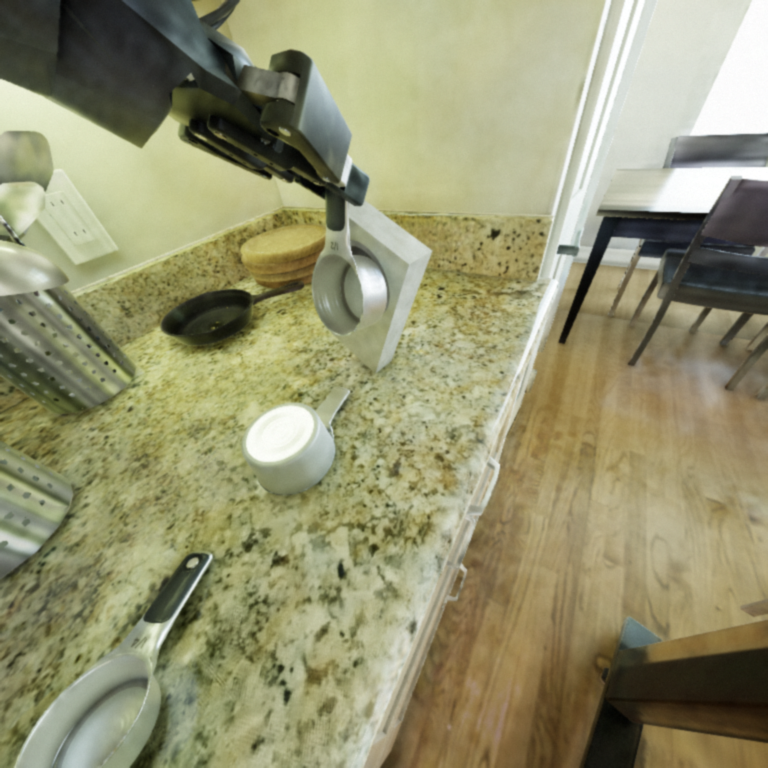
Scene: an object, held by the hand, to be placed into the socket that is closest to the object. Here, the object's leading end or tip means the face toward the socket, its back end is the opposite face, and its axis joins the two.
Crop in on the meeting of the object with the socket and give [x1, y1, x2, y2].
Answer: [310, 230, 460, 380]
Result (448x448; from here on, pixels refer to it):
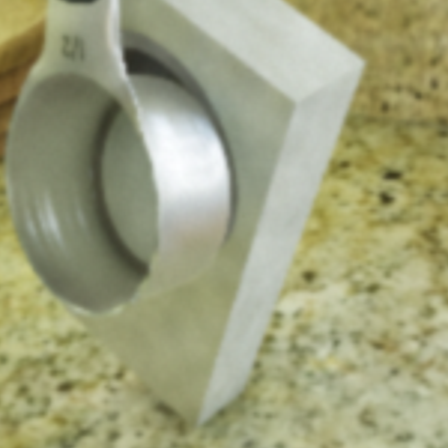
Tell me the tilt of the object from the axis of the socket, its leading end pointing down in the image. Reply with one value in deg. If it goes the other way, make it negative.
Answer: 15
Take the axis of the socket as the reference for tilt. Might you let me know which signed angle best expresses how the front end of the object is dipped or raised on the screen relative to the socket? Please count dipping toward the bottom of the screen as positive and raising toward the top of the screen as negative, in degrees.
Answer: +15°
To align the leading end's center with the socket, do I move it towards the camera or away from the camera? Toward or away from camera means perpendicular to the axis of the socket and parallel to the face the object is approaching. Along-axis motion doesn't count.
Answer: Away
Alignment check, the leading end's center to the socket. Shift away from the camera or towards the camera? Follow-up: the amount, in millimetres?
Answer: Away, 18.5 mm
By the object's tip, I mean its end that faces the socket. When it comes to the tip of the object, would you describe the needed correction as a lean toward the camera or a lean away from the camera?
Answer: Toward
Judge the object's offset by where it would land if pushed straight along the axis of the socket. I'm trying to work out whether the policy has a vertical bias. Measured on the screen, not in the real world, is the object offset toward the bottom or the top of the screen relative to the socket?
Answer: Bottom
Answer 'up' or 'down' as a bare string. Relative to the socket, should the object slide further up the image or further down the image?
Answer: up
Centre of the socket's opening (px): [150, 152]
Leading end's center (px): [158, 185]
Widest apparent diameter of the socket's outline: 215 px
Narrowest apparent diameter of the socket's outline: 118 px
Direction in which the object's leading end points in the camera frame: [0.68, -0.32, 0.67]
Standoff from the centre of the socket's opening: 16.6 mm
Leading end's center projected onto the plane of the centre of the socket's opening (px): [193, 165]
